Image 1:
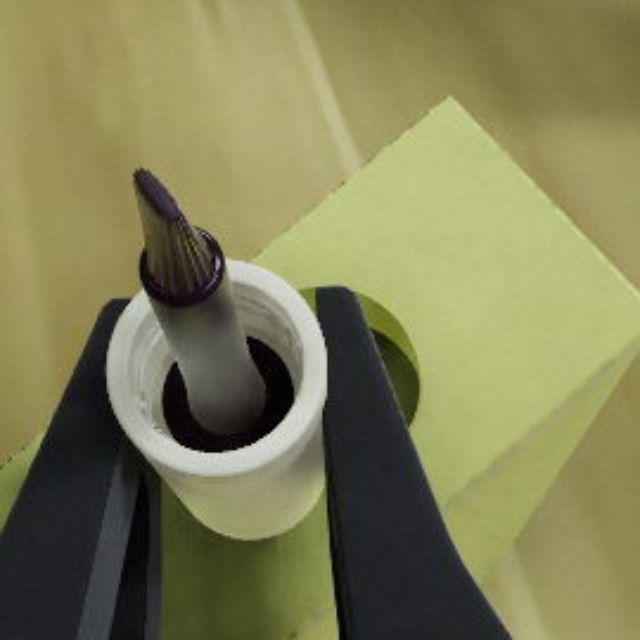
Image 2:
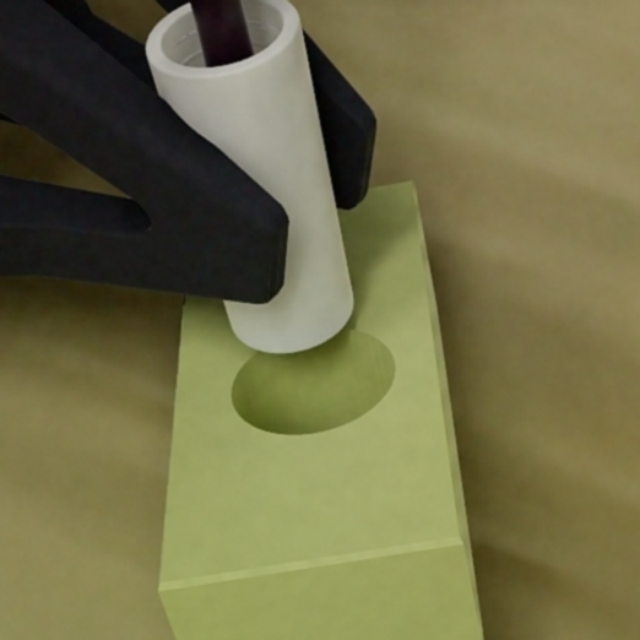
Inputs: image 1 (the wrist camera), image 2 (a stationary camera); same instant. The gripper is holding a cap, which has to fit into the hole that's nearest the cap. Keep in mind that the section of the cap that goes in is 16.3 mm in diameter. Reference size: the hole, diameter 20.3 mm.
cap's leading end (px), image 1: (250, 460)
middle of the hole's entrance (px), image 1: (323, 381)
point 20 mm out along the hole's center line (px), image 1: (304, 348)
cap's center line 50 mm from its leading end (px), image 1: (203, 331)
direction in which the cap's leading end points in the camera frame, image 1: [0.07, 0.39, 0.92]
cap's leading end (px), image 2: (292, 311)
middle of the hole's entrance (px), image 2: (312, 379)
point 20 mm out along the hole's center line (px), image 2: (278, 243)
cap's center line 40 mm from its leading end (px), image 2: (223, 37)
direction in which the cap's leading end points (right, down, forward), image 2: [0.16, 0.70, 0.69]
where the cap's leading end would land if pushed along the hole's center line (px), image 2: (296, 328)
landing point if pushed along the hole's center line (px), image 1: (254, 463)
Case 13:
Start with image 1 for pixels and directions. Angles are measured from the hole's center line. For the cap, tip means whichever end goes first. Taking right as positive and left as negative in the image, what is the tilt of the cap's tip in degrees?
-3.9°
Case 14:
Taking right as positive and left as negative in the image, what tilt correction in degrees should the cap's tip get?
3.9°
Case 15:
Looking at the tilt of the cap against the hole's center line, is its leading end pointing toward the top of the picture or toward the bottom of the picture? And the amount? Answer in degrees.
down, 4.4 deg
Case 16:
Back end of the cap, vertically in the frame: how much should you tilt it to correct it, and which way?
4.4°, down
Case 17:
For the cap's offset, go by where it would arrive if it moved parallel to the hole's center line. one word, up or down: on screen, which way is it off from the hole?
down
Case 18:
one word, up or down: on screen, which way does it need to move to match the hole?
up
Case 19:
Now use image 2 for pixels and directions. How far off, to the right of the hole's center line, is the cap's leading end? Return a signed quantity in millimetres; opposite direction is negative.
0
